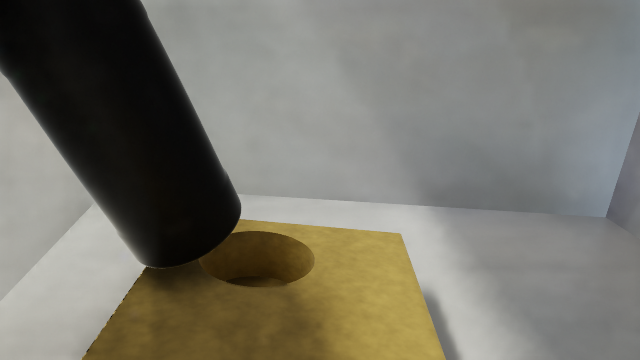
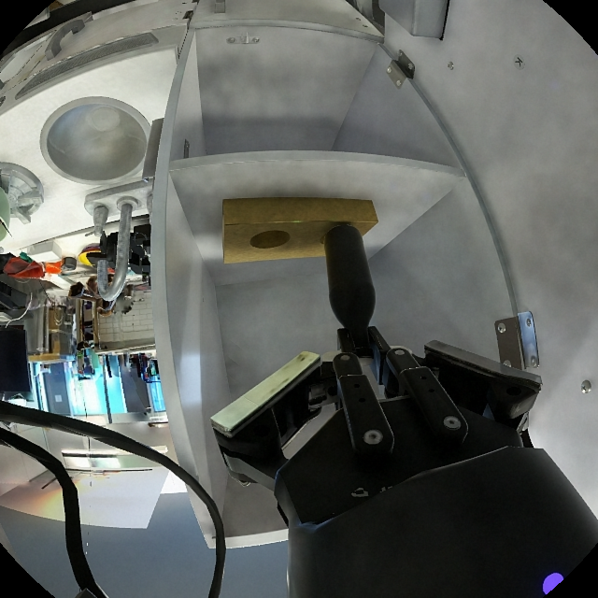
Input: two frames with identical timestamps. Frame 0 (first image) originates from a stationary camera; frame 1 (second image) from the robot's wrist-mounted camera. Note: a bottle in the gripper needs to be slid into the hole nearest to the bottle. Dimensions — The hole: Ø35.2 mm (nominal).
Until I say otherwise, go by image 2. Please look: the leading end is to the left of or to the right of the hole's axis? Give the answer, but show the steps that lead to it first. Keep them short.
Leading end at (342, 238), hole at (338, 237)
Gap along the axis ≈ 10.1 mm
Pushed straight in, it lands at (340, 228)
Its miss has a component of 3.9 px to the right
Scale that way ≈ 1.14 px/mm
Offset = 3.9 / 1.14 = 3.4 mm
Final answer: right

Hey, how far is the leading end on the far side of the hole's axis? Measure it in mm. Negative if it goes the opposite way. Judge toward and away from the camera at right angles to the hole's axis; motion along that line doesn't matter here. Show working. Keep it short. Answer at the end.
Image 2: leading end at (342, 238), hole at (338, 237)
Image 1: leading end at (190, 230), hole at (257, 256)
Let g be the gap along the axis, d the offset away from image 2's camera, and s the offset to the right in image 2
s ≈ 3.4 mm
In image 2 it looks 2.1 mm out along the axis: 0.93 g + 0.37 d = 2.1
In image 1 it looks -19.4 mm across the axis (right is positive): 0.92 d - 0.4 s = -19.4
Solving: g = 10.1 mm, d = -19.6 mm
Final answer: -19.6

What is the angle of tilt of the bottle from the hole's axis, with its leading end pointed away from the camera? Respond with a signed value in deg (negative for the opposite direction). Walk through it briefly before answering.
If it were straight, the bottle would be seen about 69° from end-on
It's seen about 42° from end-on
Its tail end leans 69 - 42 = 27° nearer to the camera, so its leading end points further from the camera
Final answer: 27
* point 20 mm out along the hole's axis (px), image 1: (261, 195)
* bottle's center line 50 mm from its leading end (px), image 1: (93, 69)
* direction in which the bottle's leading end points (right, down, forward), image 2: [-0.01, -0.81, 0.59]
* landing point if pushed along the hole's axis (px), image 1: (190, 261)
